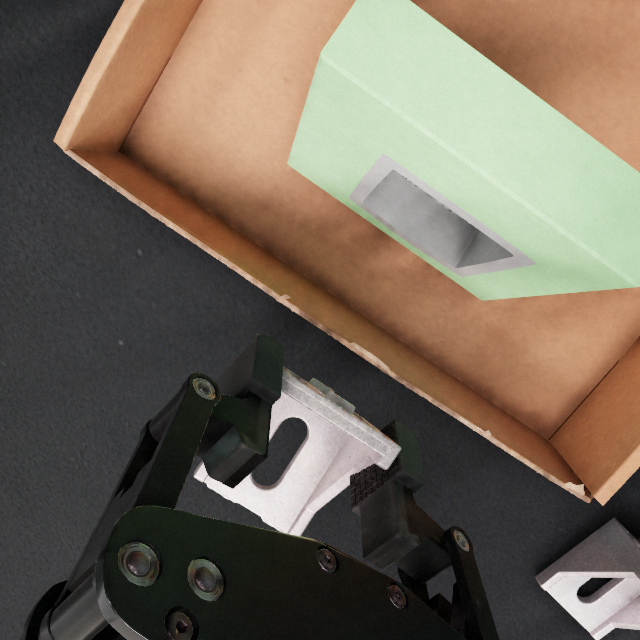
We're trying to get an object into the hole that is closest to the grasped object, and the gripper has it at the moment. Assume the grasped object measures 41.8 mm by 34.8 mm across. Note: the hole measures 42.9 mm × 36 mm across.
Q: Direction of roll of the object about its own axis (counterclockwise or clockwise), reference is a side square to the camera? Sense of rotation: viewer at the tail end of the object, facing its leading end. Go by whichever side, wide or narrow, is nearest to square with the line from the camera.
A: clockwise
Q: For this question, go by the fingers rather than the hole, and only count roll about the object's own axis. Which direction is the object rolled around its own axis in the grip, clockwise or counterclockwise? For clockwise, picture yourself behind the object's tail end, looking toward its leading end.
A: counterclockwise
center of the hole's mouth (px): (428, 226)
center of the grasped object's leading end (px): (332, 390)
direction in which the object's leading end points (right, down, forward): [0.54, -0.84, 0.07]
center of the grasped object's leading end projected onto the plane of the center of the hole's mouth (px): (436, 232)
